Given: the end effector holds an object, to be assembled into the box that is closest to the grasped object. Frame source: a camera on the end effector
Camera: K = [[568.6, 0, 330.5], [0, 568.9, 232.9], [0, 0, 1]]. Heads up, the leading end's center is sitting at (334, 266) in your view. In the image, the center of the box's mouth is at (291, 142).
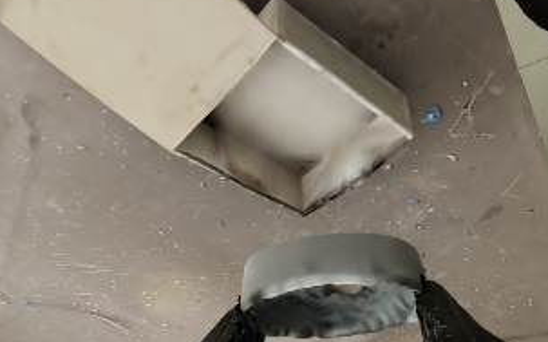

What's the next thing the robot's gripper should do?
Tilt the object's tail end 2.2 degrees left and 11.7 degrees closer to the camera, pivoting on its leading end. Move the object 0.011 m left and 0.008 m closer to the camera. Then guide it straight in.
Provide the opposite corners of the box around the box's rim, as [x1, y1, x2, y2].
[172, 40, 411, 214]
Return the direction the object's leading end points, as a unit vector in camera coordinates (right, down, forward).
[-0.09, -0.91, 0.40]
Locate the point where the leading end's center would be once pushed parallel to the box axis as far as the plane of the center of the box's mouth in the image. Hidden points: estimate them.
(327, 159)
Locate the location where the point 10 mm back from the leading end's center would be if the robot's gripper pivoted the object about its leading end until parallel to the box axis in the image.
(336, 299)
